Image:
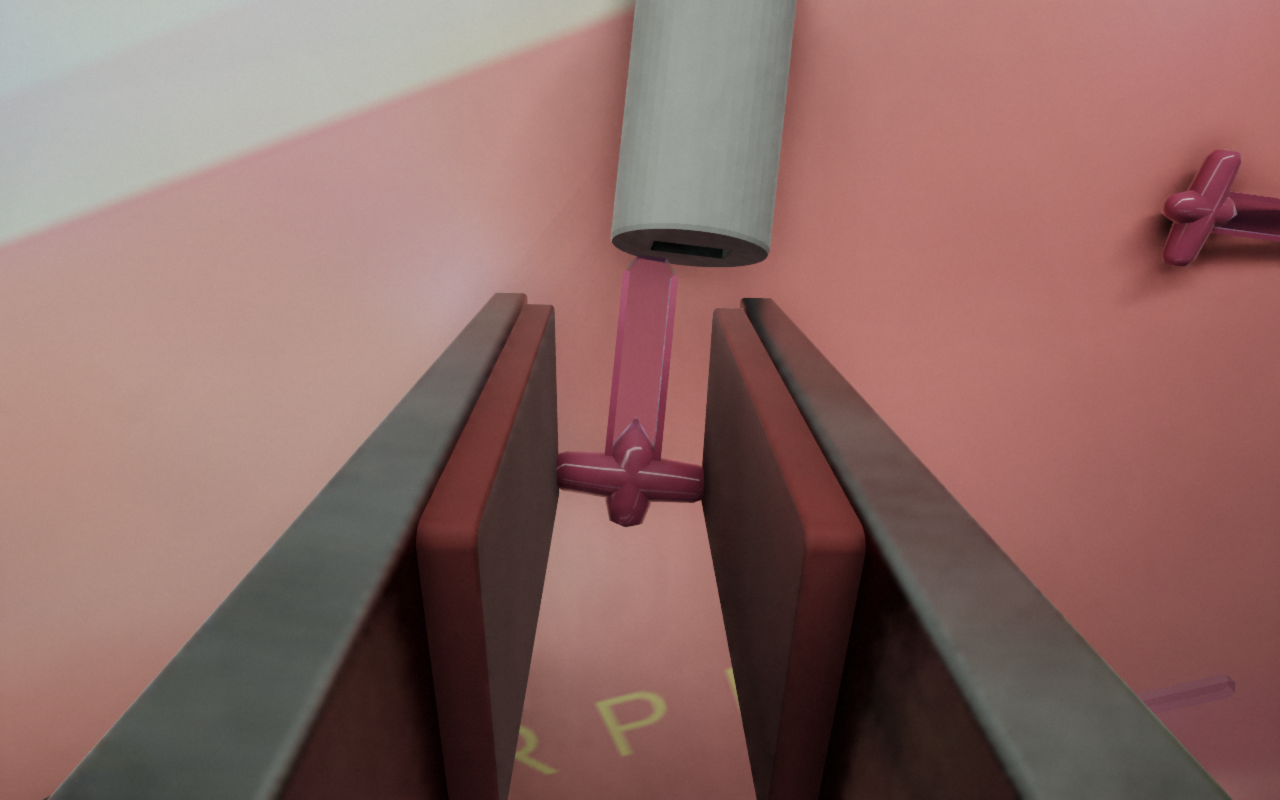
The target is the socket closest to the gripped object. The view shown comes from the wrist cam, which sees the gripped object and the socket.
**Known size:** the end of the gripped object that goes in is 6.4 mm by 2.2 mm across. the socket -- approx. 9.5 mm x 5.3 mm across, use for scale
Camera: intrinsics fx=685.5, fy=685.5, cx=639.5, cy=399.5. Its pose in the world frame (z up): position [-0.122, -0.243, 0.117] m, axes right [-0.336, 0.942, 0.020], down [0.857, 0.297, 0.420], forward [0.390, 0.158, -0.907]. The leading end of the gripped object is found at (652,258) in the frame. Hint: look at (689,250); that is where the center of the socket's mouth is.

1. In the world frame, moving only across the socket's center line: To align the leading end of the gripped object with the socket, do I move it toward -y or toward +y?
+y

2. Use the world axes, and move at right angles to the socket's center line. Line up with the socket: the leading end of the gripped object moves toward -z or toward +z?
-z

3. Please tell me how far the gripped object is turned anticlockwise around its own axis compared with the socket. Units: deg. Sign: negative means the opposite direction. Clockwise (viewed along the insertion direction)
+2

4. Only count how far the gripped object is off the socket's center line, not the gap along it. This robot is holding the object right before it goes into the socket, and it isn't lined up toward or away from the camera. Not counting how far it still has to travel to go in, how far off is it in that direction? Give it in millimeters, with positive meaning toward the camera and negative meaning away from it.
+8 mm

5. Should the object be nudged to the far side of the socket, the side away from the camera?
Yes

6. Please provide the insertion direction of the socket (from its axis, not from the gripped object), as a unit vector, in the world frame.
[-0.89, -0.19, -0.42]

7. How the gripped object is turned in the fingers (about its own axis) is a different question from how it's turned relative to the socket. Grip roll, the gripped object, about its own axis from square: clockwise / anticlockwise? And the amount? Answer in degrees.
clockwise, 1°

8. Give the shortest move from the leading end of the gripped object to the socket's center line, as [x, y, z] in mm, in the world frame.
[1.9, 5.6, -6.6]

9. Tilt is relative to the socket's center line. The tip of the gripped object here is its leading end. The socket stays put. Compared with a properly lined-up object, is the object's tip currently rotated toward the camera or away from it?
The tip is rotated 2° away from the camera.

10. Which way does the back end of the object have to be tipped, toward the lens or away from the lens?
Away from the lens

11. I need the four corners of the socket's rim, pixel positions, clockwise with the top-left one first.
(653,240), (729,250), (722,258), (650,250)

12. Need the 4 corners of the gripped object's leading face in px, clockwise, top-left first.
(628,253), (676,258), (675,262), (627,257)

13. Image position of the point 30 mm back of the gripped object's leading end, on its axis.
(626,516)

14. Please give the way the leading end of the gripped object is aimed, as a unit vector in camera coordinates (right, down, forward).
[0.10, -0.99, 0.04]

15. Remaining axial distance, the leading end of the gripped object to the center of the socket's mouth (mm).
3 mm

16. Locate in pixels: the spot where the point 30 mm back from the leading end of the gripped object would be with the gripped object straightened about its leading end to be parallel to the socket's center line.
(624,514)

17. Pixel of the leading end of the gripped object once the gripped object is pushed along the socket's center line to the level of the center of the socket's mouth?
(654,231)
